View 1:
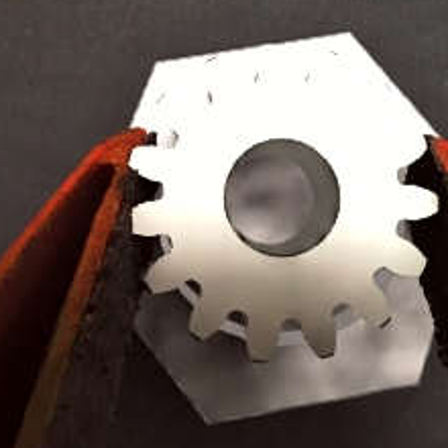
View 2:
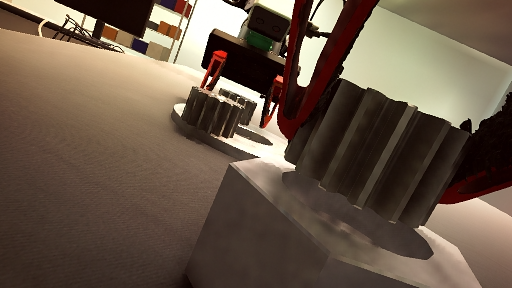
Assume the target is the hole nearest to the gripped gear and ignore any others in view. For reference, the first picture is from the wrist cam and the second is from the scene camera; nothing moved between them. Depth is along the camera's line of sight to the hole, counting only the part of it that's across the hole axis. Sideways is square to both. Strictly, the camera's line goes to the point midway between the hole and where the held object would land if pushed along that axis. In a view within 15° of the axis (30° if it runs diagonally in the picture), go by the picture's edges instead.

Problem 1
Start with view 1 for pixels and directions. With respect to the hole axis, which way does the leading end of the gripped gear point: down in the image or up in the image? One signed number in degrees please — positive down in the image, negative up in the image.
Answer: 0.4
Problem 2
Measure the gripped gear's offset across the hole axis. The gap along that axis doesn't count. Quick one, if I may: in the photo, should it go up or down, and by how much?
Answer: Down, 3.3 mm
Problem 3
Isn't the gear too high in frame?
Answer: Yes
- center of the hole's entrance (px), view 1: [282, 218]
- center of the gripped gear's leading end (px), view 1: [269, 199]
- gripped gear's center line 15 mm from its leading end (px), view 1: [276, 197]
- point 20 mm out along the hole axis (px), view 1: [292, 221]
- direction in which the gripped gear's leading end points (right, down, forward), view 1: [-0.04, 0.17, 0.99]
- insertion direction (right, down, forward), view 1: [-0.03, 0.16, 0.99]
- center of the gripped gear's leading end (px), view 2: [349, 185]
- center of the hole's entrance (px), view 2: [352, 207]
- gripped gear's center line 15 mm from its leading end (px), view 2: [373, 139]
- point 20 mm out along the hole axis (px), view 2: [385, 144]
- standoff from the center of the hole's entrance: 4.7 mm
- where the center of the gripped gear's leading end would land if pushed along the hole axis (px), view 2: [341, 200]
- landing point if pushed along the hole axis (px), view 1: [268, 199]
